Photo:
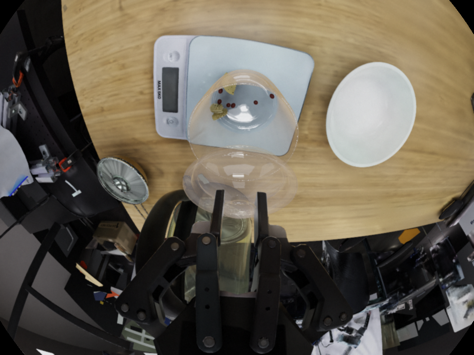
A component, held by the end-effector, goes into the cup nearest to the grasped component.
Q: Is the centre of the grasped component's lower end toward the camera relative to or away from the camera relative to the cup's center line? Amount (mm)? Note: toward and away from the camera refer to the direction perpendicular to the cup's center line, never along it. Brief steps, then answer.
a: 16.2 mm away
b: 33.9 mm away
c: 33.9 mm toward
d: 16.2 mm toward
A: Leading end at (240, 179), cup at (242, 138)
Gap along the axis ≈ 9.5 mm
Pushed straight in, it lands at (240, 172)
Its miss has a component of 34.2 px away from the camera
Scale that way ≈ 1.01 px/mm
Offset = 34.2 / 1.01 = 33.9 mm
=> b
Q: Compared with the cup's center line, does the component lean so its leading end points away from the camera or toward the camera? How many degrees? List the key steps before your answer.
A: If it were straight, the component would be seen about 40° from end-on
It's seen about 53° from end-on
Its tail end leans 53 - 40 = 13° away from the camera, so its leading end points toward the camera
=> Toward, 13 degrees
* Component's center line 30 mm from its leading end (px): (239, 211)
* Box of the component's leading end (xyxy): [193, 144, 287, 203]
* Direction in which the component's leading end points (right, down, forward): [0.04, -0.79, 0.61]
